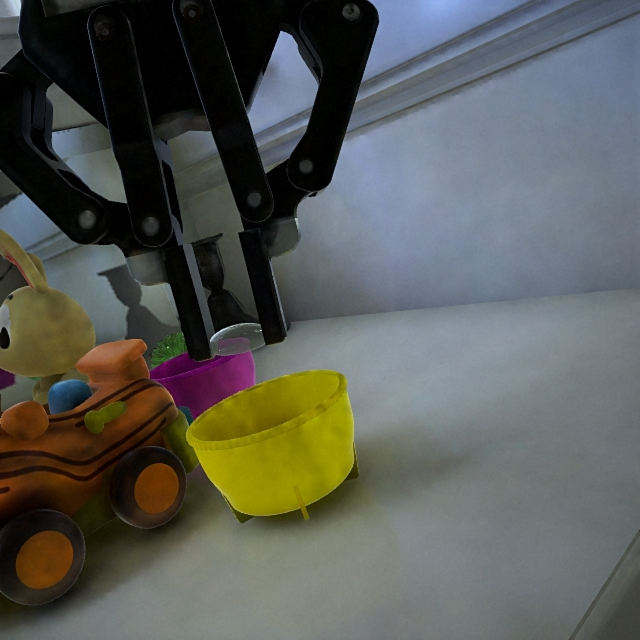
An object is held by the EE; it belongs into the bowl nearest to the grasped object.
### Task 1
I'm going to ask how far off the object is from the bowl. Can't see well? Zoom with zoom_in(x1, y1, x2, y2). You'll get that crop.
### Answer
zoom_in(90, 230, 400, 540)
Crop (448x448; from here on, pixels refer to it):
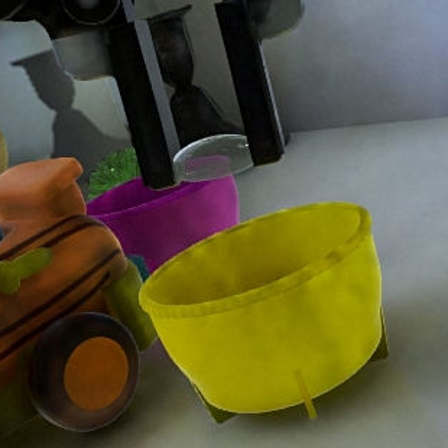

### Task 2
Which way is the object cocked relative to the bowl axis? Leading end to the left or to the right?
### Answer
Left

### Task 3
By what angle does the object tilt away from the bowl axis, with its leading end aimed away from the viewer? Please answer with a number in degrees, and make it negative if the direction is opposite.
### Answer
-24

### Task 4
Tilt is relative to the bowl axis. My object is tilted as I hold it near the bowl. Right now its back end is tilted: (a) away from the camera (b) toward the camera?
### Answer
a

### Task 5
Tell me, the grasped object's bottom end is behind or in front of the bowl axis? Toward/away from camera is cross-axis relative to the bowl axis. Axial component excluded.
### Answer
In front

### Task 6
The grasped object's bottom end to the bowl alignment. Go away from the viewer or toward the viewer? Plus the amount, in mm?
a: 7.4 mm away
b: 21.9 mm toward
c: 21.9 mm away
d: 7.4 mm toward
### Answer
a

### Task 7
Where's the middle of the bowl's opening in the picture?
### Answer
(253, 250)

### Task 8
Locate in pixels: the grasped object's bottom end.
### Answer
(218, 170)

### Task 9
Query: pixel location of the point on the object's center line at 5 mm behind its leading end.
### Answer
(214, 149)

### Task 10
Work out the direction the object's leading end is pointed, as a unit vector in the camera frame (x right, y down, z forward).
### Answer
[0.24, 0.94, -0.24]

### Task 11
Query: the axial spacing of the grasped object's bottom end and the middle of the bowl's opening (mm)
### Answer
23.0 mm

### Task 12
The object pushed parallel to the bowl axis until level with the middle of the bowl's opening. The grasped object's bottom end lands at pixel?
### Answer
(251, 260)
